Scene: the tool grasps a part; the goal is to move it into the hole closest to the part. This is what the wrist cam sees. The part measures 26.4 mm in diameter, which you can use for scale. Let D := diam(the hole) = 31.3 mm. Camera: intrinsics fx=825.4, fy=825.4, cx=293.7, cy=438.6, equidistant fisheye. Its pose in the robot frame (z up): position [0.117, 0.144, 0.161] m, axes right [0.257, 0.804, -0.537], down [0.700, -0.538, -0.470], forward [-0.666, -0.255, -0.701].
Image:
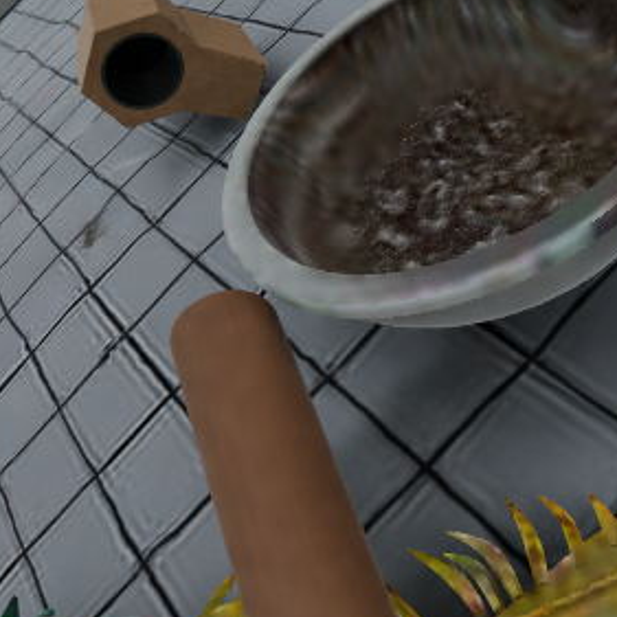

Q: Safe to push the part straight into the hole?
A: No. Swing the part's rear end 7° toward the camera, pivoting on its leading end. Then push it straight in.

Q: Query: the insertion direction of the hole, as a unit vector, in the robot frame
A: [-1.00, 0.00, 0.00]

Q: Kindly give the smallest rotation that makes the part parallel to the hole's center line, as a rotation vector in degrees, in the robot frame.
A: [0, -6, 2]

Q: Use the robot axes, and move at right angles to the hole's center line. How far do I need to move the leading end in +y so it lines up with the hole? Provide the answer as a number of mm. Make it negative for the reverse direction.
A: 0.5

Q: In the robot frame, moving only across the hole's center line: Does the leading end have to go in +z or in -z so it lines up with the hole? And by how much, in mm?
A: +z, 0.1 mm

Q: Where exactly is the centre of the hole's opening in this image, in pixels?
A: (142, 71)

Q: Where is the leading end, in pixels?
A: (223, 330)

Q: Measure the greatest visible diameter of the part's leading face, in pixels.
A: 111 px

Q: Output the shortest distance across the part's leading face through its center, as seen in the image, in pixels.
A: 77 px

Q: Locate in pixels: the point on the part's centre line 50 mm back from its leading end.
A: (281, 503)

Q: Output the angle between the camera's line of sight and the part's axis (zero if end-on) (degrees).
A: 46°

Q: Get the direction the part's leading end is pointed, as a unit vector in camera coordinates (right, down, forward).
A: [-0.28, -0.77, 0.58]

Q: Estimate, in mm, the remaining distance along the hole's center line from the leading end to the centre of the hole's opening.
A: Can't tell exactly at this size: about 151 to 187 mm. A closer look would settle it.

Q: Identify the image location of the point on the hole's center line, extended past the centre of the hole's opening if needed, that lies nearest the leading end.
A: (225, 329)

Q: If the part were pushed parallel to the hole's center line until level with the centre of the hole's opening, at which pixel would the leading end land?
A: (141, 72)
